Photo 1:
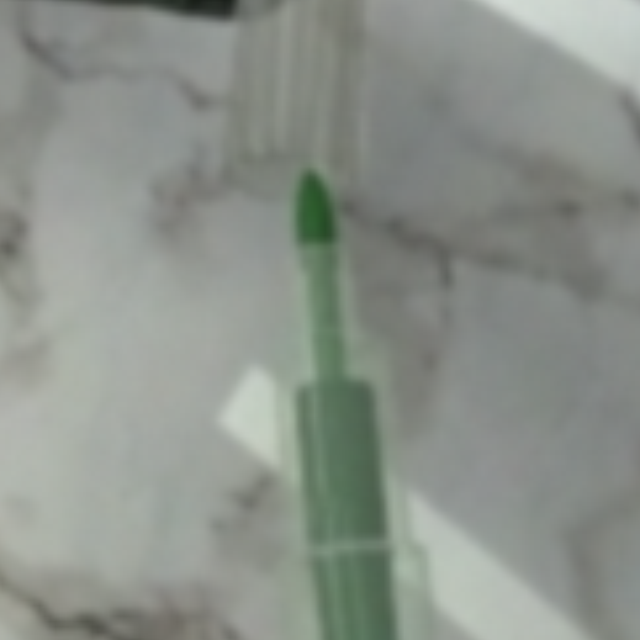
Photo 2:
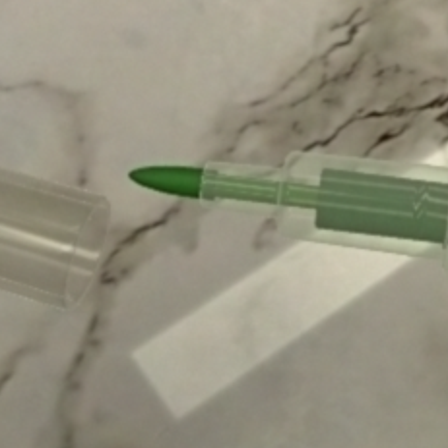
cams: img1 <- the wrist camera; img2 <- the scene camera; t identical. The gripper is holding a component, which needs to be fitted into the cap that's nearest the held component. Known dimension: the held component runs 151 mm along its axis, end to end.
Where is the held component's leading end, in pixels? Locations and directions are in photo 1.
x=309, y=168
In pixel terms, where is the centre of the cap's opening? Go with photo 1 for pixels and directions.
x=289, y=179
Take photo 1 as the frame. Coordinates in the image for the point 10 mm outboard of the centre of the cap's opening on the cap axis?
x=280, y=307
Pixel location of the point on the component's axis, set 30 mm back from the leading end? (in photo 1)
x=355, y=602
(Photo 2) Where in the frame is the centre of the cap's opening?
x=87, y=253
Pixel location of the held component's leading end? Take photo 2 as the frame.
x=127, y=174
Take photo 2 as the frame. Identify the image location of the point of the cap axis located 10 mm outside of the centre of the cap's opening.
x=199, y=285
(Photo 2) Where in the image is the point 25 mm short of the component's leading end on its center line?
x=425, y=211
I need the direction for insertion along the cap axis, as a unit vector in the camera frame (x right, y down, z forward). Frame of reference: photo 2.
[-0.96, -0.28, -0.02]
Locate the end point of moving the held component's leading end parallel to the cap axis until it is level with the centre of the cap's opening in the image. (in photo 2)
x=100, y=166
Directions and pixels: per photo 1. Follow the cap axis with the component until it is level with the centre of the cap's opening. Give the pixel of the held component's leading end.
x=312, y=136
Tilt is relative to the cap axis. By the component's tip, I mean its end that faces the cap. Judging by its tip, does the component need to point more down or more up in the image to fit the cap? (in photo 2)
up
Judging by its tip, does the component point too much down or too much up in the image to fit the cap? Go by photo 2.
down
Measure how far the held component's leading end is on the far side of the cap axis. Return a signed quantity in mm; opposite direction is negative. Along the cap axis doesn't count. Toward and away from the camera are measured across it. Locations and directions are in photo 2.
-5
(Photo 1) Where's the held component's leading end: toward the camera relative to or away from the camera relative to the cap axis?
toward
